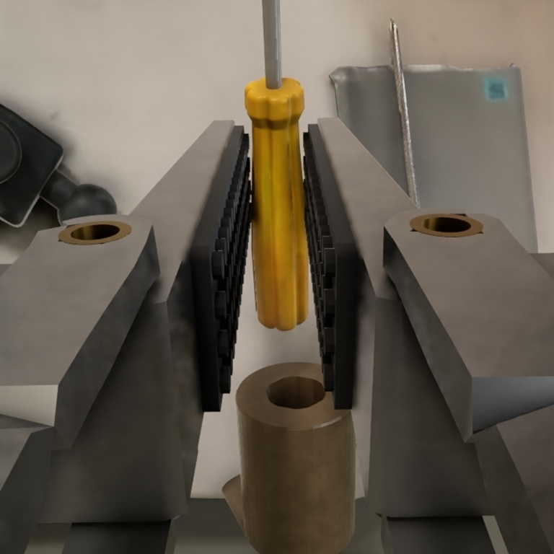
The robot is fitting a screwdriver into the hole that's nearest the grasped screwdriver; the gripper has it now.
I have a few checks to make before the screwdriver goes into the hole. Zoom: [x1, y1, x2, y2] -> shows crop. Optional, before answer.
[120, 130, 450, 460]
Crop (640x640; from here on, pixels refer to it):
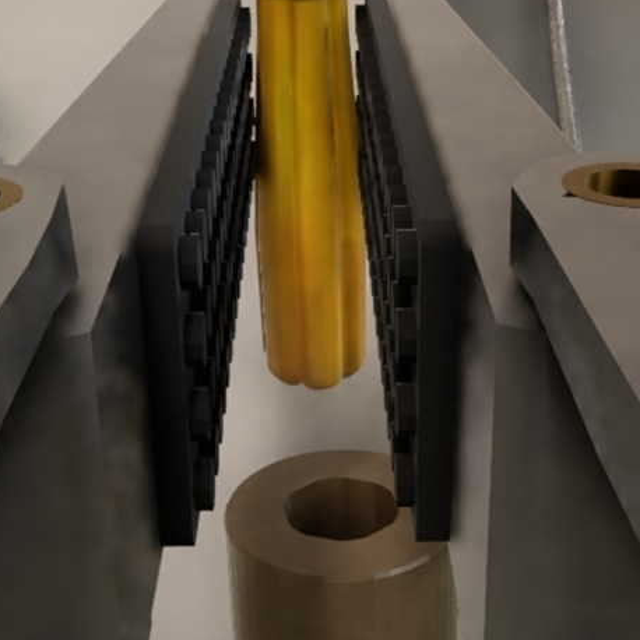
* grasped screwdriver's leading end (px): (314, 364)
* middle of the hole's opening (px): (341, 507)
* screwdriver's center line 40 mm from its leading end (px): (303, 82)
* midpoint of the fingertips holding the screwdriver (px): (304, 86)
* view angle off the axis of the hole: 57°
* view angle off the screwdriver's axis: 47°
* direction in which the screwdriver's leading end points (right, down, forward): [0.03, 0.77, 0.64]
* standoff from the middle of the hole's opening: 21 mm
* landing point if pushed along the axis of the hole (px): (319, 509)

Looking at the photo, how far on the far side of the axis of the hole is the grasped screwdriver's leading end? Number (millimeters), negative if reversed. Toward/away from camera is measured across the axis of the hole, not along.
0

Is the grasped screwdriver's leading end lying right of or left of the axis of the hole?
left

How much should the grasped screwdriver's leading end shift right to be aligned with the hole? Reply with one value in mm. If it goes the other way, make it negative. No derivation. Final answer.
3

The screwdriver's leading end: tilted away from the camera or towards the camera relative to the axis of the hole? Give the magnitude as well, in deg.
away, 17°
